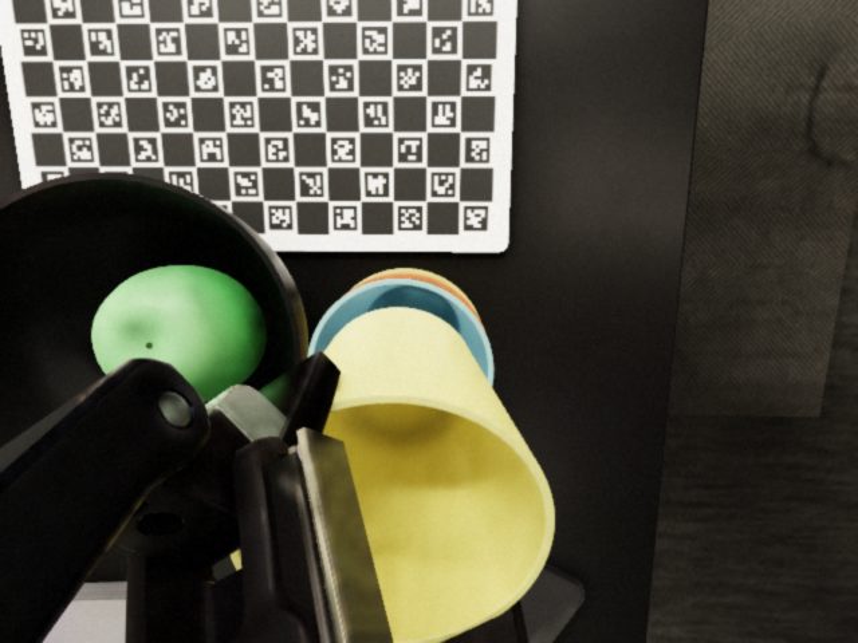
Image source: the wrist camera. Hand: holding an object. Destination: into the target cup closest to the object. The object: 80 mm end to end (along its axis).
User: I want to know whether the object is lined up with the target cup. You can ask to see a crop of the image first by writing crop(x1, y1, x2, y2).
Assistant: crop(210, 160, 650, 600)
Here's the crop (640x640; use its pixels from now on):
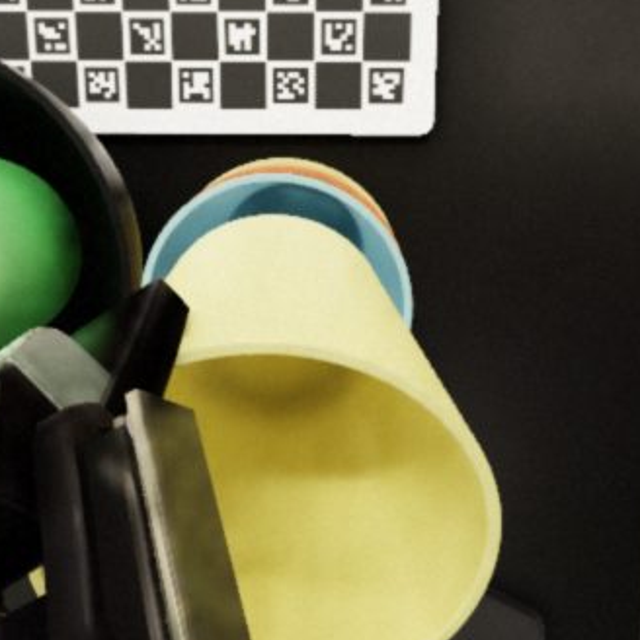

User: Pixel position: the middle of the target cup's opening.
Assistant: (275, 308)

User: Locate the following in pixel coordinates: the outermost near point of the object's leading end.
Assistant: (304, 217)

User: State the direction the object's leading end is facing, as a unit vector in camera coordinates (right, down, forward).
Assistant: [-0.03, -0.38, 0.93]

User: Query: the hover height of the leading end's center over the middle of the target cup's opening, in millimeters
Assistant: 15.4

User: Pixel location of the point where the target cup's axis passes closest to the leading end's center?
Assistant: (270, 326)

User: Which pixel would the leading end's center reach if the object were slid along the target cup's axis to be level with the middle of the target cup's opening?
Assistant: (278, 298)

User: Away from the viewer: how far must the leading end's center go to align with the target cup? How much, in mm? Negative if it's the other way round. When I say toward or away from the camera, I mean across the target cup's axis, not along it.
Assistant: 3.3

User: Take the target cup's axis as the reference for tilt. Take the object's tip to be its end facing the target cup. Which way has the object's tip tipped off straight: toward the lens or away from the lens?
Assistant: Toward the lens, by 9°.

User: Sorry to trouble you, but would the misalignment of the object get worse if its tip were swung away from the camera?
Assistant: No
